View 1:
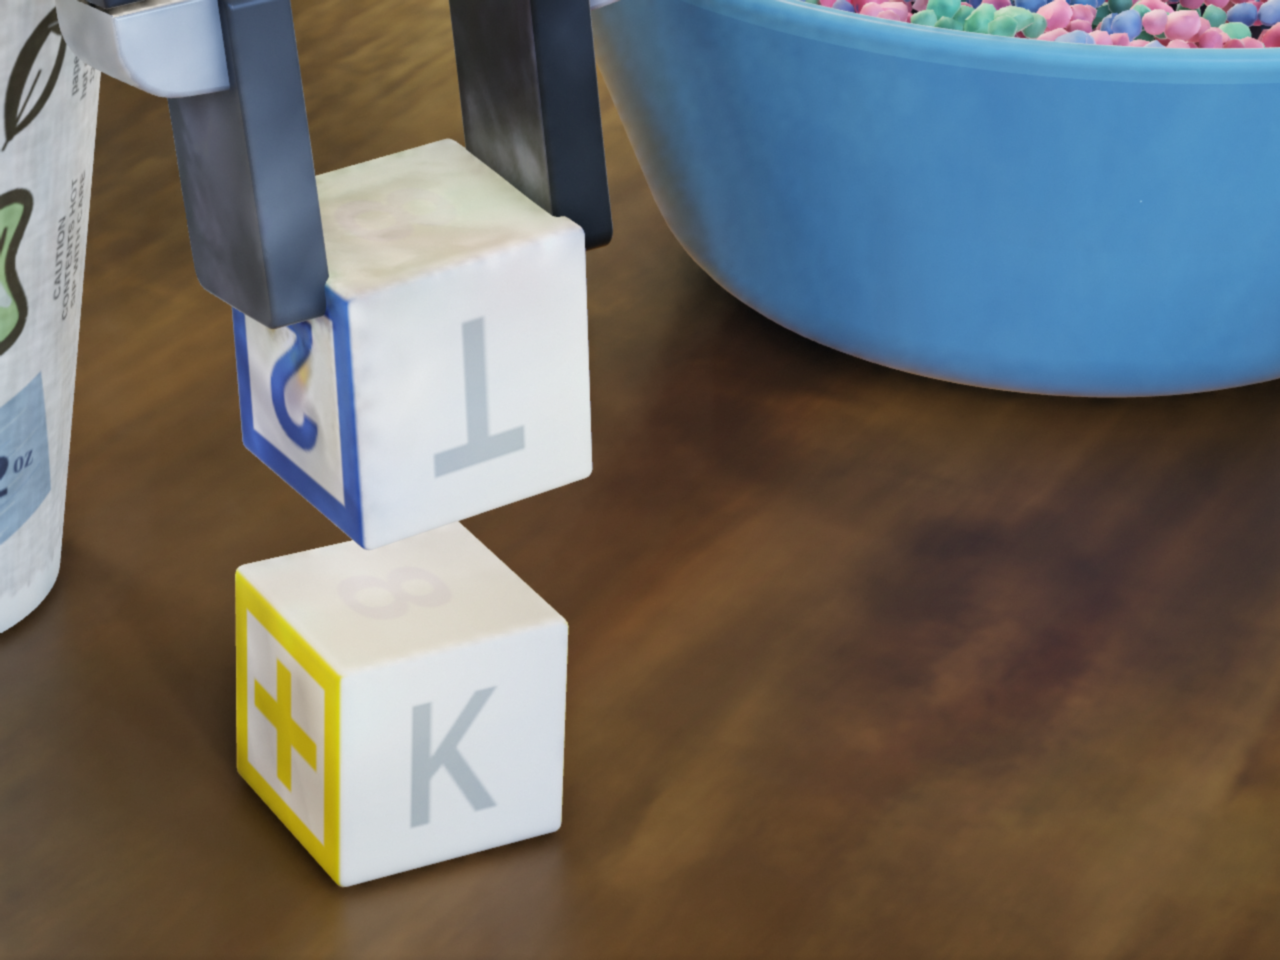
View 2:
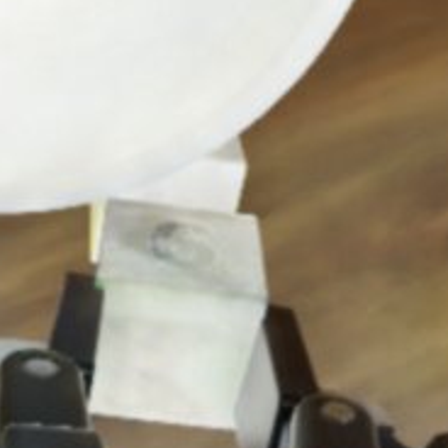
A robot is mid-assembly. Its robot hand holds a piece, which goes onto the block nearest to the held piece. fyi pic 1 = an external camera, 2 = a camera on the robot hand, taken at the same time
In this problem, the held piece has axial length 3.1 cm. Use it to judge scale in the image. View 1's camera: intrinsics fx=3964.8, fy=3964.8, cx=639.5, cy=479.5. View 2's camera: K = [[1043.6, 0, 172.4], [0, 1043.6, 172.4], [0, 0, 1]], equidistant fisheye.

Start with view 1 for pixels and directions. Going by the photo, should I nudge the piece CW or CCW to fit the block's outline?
Nudge it 3° CW.
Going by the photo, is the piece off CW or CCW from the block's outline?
It's off 3° CCW.
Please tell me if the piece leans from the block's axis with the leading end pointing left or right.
right
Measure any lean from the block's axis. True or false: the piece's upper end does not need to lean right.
false
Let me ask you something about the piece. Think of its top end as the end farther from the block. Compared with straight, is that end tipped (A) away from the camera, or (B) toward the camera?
B
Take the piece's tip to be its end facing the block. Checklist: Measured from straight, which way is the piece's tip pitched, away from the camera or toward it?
The tip is pitched 2° away from the camera.
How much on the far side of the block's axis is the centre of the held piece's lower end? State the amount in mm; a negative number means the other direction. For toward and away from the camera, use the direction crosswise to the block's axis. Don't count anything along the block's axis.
-2.1
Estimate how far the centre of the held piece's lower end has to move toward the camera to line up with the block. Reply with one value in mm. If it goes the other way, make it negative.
-2.1
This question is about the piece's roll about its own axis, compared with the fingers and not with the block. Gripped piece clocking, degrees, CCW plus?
+3°
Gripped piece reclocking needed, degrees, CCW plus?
-3°
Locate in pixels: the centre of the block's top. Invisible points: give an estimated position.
(400, 591)
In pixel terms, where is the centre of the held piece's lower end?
(416, 463)
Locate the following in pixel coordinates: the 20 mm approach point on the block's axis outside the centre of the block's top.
(402, 436)
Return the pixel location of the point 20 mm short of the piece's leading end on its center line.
(407, 305)
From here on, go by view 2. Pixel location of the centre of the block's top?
(167, 215)
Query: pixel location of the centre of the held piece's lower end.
(172, 269)
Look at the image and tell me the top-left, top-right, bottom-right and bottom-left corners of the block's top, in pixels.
(110, 143), (249, 165), (219, 282), (88, 264)
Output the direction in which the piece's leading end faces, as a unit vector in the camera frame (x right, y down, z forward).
[0.02, -0.43, 0.90]
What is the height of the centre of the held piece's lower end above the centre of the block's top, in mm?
17.7
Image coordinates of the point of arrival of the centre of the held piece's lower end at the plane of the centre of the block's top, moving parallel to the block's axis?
(167, 226)
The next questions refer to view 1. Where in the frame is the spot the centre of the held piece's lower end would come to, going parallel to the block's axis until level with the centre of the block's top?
(414, 600)
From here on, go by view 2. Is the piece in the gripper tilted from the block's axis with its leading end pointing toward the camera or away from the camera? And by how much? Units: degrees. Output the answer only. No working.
1° away
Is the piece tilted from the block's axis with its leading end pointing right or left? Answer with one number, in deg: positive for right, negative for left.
4
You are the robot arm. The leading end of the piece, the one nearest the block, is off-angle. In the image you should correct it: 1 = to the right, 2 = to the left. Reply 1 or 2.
2
